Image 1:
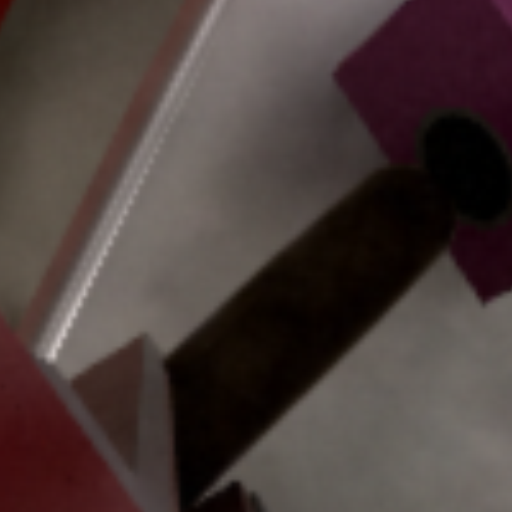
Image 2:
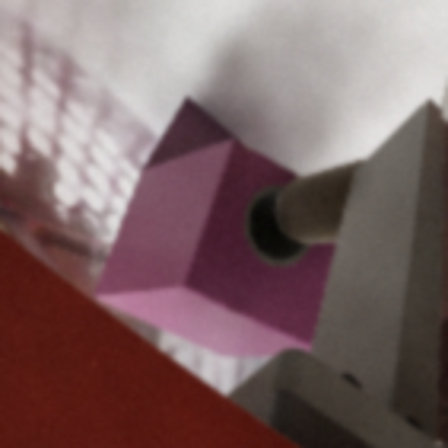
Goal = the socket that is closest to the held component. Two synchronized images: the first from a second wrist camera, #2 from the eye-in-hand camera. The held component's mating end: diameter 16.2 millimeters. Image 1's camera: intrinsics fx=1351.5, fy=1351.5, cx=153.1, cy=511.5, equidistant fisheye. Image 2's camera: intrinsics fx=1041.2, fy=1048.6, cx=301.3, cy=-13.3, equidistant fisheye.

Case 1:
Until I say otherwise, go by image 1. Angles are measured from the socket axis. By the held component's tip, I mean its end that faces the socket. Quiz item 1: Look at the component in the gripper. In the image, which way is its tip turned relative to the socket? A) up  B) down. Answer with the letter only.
A
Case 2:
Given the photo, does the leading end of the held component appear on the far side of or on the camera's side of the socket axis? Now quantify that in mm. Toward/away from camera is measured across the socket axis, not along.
2.3 mm to the far side
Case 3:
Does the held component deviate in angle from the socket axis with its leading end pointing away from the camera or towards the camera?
away
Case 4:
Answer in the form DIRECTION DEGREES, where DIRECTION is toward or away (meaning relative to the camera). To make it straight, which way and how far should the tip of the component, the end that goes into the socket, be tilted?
toward 7
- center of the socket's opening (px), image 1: (466, 168)
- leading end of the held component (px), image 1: (418, 202)
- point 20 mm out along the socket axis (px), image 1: (376, 221)
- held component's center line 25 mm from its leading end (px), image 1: (324, 291)
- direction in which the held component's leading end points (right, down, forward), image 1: [0.62, -0.62, 0.48]
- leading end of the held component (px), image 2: (302, 211)
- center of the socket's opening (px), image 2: (279, 225)
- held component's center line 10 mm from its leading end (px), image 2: (319, 207)
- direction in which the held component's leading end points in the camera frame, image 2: [-0.40, 0.28, 0.87]
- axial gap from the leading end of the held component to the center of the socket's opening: 9.8 mm
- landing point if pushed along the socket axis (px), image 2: (280, 216)
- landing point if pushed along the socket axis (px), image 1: (460, 177)
